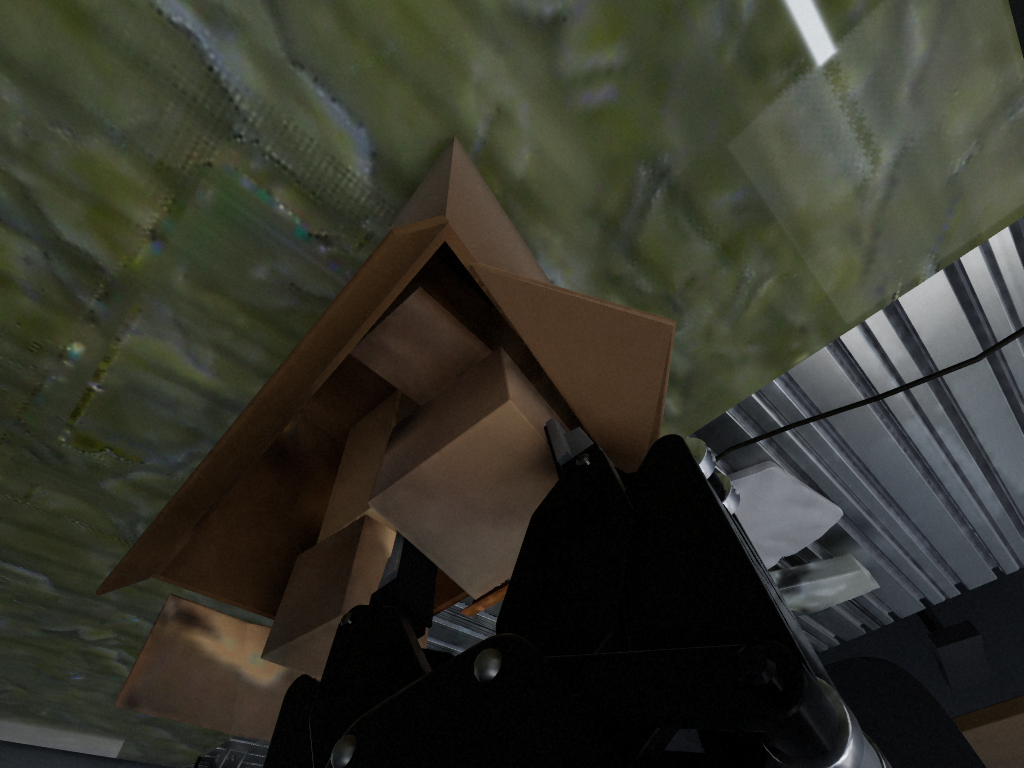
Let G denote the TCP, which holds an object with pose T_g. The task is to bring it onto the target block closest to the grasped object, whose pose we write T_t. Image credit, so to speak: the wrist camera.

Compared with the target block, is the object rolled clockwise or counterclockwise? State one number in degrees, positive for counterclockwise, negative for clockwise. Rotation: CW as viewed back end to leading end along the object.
-5.1

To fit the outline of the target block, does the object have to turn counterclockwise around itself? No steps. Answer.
Yes

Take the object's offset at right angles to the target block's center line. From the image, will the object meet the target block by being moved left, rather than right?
Yes

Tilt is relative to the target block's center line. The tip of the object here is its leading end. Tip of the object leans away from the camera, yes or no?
Yes

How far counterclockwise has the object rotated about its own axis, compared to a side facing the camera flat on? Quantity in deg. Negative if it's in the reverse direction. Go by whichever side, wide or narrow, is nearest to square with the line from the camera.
35.6
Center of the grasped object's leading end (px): (486, 433)
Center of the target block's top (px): (421, 352)
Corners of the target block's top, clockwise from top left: (347, 353), (419, 285), (493, 351), (422, 408)
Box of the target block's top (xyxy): [347, 285, 493, 408]
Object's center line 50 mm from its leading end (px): (490, 500)
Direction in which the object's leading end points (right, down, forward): [-0.08, -0.38, 0.92]
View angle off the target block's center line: 33.0°
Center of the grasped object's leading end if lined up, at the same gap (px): (410, 431)
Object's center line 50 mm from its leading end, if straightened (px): (491, 526)
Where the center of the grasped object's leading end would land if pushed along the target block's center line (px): (482, 355)
